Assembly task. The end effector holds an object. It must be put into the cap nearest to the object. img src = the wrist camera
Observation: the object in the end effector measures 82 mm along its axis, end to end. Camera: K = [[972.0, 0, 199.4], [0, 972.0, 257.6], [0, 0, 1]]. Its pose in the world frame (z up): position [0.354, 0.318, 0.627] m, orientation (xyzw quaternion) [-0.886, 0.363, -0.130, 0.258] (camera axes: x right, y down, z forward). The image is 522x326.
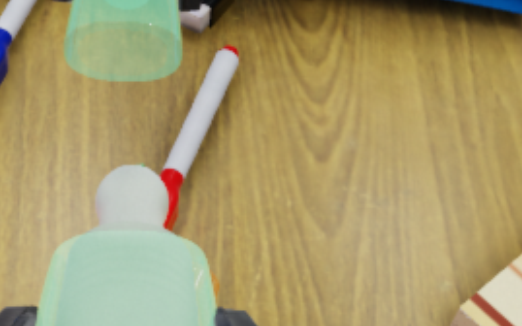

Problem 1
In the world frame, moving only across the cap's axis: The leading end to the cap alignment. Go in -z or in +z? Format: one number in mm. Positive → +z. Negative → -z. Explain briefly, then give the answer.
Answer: Move right ≈ -3.2 mm, along [0.71, -0.71, -0.05]
Move away from the camera ≈ -3.0 mm, along [-0.18, -0.11, -0.98]
z: -3.2 × -0.05 + -3.0 × -0.98 = 3.1 mm
Answer: 3.1
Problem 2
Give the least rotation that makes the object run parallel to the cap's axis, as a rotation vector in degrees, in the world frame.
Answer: [7, -7, 0]
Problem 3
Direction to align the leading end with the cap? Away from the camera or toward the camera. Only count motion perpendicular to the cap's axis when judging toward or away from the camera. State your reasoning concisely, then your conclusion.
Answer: Leading end at [133, 165], cap at [123, 52]
Gap along the axis ≈ 33.5 mm
Pushed straight in, it lands at [137, 65]
Its miss has a component of 11.9 px away from the camera
Scale that way ≈ 4.02 px/mm
Offset = 11.9 / 4.02 = 3.0 mm
Answer: Toward
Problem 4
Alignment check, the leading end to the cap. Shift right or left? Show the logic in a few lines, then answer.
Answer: Leading end at [133, 165], cap at [123, 52]
Gap along the axis ≈ 33.5 mm
Pushed straight in, it lands at [137, 65]
Its miss has a component of 15.1 px right
Scale that way ≈ 4.73 px/mm
Offset = 15.1 / 4.73 = 3.2 mm
Answer: Left
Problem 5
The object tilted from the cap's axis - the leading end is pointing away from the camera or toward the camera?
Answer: Away
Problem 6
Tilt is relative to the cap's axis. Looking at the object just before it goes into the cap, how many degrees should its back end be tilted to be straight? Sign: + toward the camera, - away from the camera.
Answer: -10°
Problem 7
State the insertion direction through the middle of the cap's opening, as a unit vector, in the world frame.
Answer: [0.69, 0.70, -0.20]
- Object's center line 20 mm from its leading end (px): [131, 222]
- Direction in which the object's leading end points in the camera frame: [-0.04, -0.57, 0.82]
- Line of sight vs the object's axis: 29 degrees
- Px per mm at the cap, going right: 4.8
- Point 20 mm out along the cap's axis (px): [119, 109]
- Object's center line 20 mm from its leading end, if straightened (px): [131, 239]
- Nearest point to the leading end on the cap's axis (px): [117, 152]
